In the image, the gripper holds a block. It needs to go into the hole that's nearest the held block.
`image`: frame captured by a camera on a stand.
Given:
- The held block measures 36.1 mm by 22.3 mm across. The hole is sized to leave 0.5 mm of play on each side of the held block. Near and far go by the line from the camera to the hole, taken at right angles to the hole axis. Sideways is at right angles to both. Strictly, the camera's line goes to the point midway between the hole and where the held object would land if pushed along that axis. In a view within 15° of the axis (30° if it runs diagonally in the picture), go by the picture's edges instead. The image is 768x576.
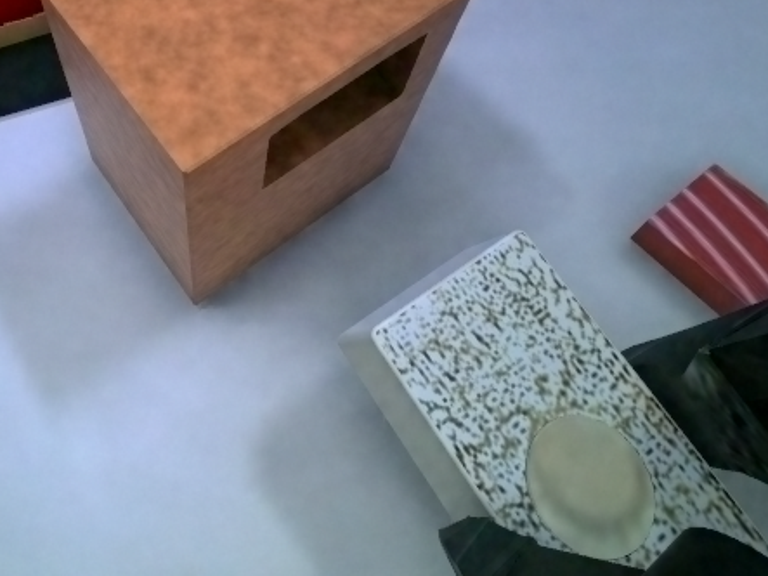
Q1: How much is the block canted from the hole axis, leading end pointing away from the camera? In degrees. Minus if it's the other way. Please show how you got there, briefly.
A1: If it were straight, the block would be seen about 86° from end-on
It's seen about 96° from end-on
Its tail end leans 96 - 86 = 10° farther from the camera, so its leading end points closer to the camera
Final answer: -10

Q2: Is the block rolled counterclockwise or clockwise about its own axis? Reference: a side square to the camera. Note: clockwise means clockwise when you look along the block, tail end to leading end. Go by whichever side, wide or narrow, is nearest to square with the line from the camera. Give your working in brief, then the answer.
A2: Across its leading end, its midline runs from [349, 335] to [493, 236]
Square to the camera, that would run from [344, 333] to [505, 233]
So it's rolled about 23° clockwise
Final answer: clockwise

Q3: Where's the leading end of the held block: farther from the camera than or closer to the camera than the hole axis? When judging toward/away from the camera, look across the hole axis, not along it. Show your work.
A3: Leading end at [423, 284], hole at [342, 113]
Gap along the axis ≈ 30.6 mm
Pushed straight in, it lands at [317, 166]
Its miss has a component of 23.3 px farther from the camera
Scale that way ≈ 1.4 px/mm
Offset = 23.3 / 1.4 = 16.6 mm
Final answer: farther

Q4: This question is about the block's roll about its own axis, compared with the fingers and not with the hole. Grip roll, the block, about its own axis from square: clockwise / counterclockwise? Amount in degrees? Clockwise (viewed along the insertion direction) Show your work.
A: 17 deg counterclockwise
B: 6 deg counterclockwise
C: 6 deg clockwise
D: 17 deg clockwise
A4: Across its leading end, its midline runs from [349, 335] to [493, 236]
Square in the fingers, that would run from [352, 334] to [489, 238]
So it's rolled about 6° counterclockwise
Final answer: B

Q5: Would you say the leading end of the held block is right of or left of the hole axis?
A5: left

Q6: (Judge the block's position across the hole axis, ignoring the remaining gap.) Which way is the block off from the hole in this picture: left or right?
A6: left
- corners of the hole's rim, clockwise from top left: [269, 135], [429, 29], [401, 95], [262, 190]
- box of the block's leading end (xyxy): [333, 225, 521, 338]
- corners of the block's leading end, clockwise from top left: [333, 338], [469, 246], [521, 225], [368, 331]
